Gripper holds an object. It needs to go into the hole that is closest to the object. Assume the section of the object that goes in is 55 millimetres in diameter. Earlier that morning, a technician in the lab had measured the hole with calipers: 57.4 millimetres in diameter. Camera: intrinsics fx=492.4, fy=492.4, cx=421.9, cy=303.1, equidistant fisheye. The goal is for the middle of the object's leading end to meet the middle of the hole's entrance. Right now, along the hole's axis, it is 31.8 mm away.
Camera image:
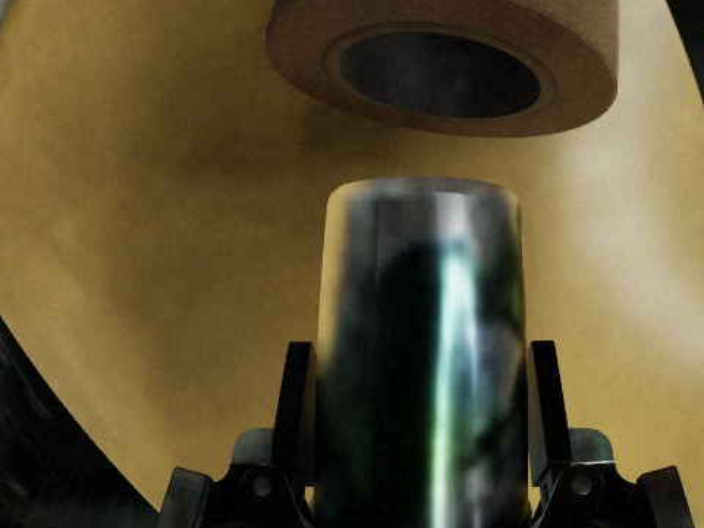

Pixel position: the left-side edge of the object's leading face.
[334, 189]
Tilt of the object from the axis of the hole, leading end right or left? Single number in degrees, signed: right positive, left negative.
-7.5
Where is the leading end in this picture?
[424, 189]
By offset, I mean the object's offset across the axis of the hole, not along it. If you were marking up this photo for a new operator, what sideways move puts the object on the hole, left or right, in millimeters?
Left, 0.6 mm
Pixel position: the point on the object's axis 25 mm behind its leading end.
[423, 282]
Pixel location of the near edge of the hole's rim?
[445, 33]
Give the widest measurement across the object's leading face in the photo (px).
181 px
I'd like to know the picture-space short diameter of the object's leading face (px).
27 px
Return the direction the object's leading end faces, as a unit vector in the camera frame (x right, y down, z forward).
[0.01, -1.00, -0.08]
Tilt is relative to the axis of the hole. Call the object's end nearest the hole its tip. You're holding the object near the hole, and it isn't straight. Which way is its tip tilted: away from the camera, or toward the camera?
toward
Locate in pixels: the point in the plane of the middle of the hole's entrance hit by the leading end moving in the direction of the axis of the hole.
[440, 82]
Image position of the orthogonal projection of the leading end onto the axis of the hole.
[422, 189]
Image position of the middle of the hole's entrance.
[438, 82]
